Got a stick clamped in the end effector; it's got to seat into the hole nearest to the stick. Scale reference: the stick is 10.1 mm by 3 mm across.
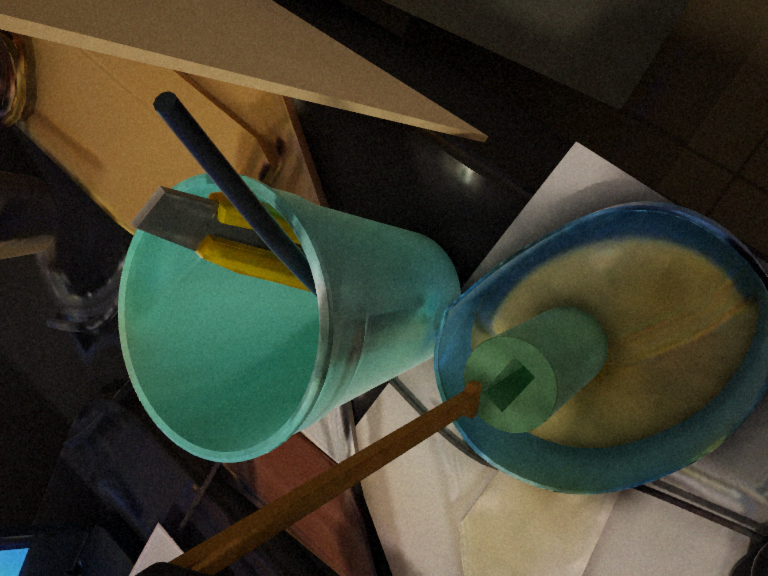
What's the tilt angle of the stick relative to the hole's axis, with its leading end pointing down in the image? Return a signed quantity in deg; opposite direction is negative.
-3
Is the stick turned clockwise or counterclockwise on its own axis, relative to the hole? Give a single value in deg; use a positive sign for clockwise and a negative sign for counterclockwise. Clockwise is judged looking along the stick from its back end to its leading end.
-29
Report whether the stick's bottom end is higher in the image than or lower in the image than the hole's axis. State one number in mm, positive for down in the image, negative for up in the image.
+4.3
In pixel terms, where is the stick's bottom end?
(475, 397)
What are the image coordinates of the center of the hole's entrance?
(508, 384)
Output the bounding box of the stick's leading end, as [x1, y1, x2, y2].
[467, 379, 482, 415]
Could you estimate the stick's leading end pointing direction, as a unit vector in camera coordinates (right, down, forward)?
[0.58, -0.17, 0.80]
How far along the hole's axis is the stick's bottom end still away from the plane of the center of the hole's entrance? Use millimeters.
2.6 mm
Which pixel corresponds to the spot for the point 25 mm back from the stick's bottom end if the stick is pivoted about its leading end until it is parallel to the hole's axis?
(435, 422)
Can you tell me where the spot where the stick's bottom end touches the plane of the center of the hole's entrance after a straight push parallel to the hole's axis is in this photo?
(478, 395)
